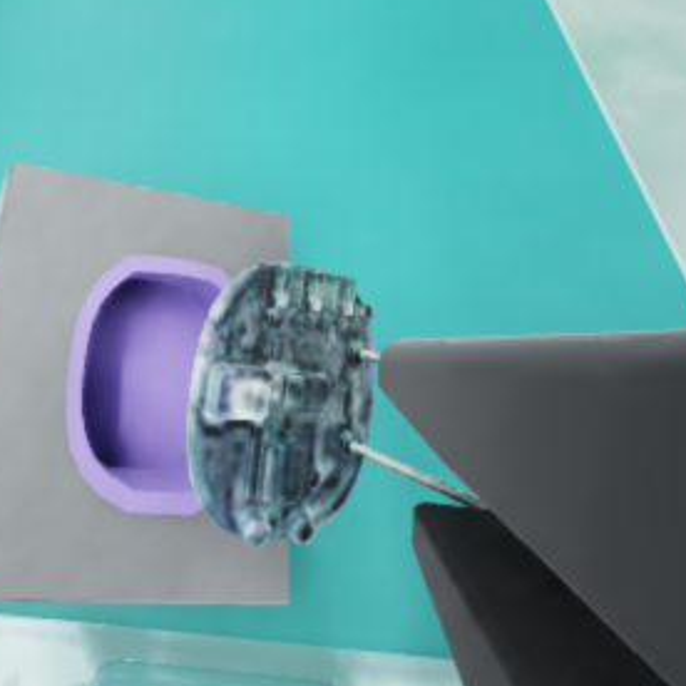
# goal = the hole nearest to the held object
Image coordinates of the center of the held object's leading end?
[284, 391]

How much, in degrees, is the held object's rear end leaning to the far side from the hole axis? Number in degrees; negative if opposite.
10.0

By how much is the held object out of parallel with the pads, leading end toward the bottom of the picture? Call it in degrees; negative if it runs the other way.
0.0

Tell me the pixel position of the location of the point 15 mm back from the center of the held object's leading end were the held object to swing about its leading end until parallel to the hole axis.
[405, 417]

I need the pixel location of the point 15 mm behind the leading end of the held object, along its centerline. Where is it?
[431, 468]

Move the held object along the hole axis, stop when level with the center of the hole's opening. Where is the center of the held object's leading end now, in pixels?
[170, 367]

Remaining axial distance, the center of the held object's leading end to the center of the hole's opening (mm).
29.3 mm

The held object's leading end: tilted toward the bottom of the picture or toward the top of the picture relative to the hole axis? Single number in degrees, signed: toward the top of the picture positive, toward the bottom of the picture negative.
10.7

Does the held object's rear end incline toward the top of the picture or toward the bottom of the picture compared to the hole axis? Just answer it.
Down

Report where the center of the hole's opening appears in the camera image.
[168, 374]

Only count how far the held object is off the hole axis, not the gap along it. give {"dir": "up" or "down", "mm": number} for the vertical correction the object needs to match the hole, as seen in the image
{"dir": "down", "mm": 0.9}

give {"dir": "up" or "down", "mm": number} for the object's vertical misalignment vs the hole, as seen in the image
{"dir": "up", "mm": 0.9}
